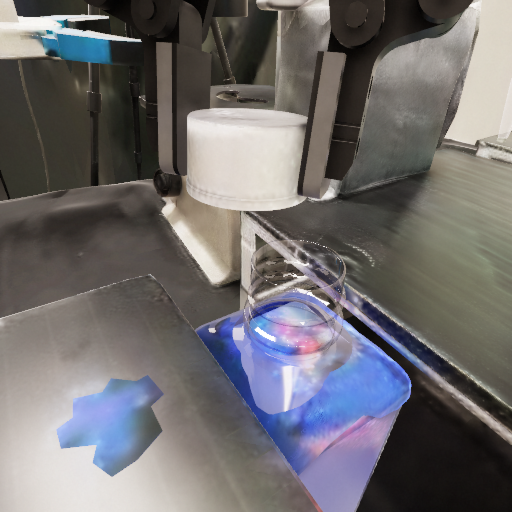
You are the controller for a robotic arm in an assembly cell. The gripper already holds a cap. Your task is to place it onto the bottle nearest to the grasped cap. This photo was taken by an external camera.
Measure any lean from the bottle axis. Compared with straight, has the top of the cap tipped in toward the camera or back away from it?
It has tipped 5 degrees back away from the camera.
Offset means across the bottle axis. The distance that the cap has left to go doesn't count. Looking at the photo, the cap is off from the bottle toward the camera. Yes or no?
No
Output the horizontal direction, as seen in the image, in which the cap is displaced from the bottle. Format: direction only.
left
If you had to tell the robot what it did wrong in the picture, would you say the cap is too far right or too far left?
I'd say it's too far left.
